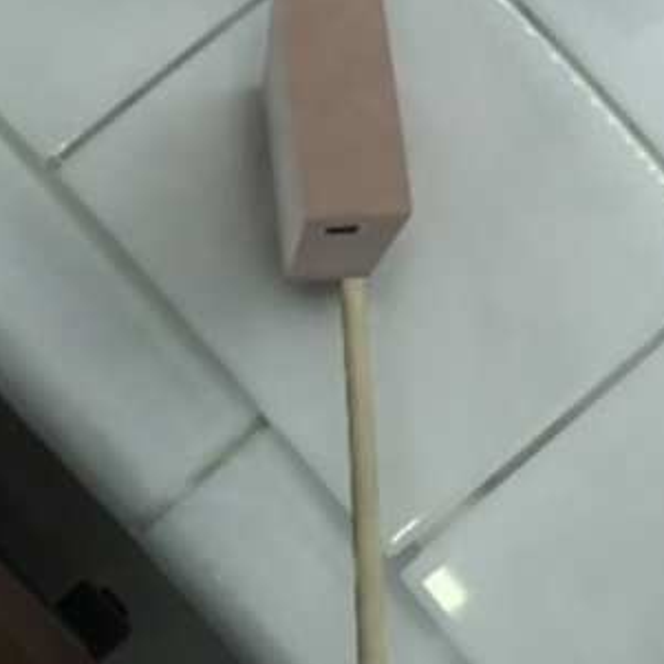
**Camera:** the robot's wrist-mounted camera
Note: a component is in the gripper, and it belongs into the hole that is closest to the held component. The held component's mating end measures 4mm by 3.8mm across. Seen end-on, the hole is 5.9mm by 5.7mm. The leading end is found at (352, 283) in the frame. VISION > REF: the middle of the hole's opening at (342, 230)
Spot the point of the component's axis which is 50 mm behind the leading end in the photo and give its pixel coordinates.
(368, 581)

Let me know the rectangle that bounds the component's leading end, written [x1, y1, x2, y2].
[340, 278, 364, 288]

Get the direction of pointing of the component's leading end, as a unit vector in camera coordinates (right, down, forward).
[-0.02, -0.98, 0.17]

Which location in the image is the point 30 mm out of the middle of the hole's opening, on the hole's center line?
(361, 408)

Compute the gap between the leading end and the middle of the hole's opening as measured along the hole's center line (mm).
9.2 mm

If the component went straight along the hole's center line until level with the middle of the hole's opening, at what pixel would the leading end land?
(346, 230)

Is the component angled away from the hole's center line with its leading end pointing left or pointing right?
right

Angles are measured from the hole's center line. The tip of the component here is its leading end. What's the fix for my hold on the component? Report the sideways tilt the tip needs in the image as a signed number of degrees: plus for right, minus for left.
-2°

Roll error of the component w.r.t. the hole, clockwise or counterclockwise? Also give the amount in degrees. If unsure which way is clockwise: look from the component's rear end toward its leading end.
Unclear from this view: probably between 21 degrees clockwise and 22 degrees counterclockwise. A closer look or another angle would help.

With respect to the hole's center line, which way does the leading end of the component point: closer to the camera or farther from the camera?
farther

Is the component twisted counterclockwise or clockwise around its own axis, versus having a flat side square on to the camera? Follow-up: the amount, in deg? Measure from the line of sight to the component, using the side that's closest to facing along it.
Can't tell exactly from this view: somewhere between 38 degrees clockwise and 5 degrees counterclockwise. I'd look again from closer, or from another side.

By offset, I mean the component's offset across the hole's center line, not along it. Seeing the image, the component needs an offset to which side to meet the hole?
The left

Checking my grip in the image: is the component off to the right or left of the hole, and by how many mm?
Right, 0.6 mm
